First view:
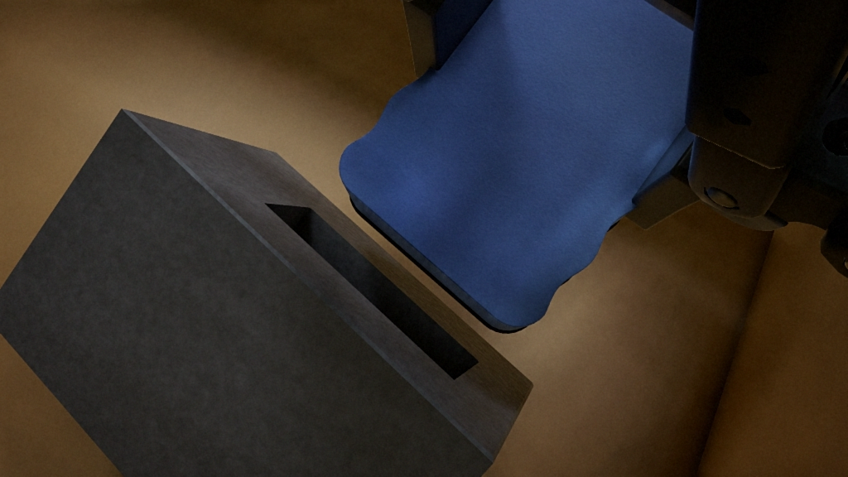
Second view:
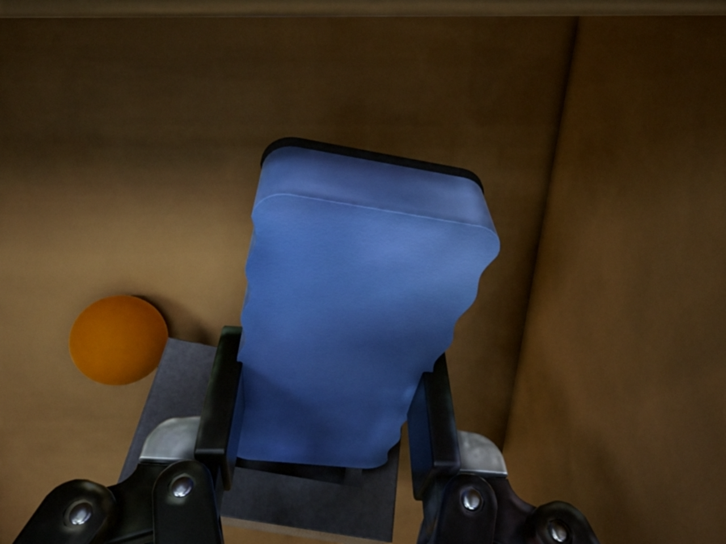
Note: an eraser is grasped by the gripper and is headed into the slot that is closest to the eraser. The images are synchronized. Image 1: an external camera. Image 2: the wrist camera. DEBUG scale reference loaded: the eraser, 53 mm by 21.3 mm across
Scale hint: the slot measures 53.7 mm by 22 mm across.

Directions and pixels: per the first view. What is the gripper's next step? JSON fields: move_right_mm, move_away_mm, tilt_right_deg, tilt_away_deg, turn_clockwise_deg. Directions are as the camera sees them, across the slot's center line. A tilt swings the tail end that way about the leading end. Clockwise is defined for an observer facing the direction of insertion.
{"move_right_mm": -4.7, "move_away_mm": -0.4, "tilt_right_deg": -3, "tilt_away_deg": -17, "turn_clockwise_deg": 5}
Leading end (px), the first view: [420, 263]
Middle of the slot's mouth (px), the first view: [374, 284]
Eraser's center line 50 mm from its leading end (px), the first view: [570, 95]
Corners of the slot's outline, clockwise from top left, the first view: [262, 201], [310, 207], [479, 361], [456, 382]
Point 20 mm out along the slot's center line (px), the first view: [432, 211]
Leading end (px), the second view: [308, 435]
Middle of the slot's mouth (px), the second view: [292, 443]
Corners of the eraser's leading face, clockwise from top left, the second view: [245, 402], [372, 414], [375, 470], [236, 459]
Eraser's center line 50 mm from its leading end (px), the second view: [335, 347]
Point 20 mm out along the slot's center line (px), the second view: [298, 431]
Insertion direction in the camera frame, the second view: [-0.21, 0.48, 0.85]
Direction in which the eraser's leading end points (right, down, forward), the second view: [-0.22, 0.72, 0.66]
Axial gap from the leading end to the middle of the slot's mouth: 10 mm
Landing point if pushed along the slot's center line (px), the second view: [305, 441]
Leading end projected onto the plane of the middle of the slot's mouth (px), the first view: [392, 297]
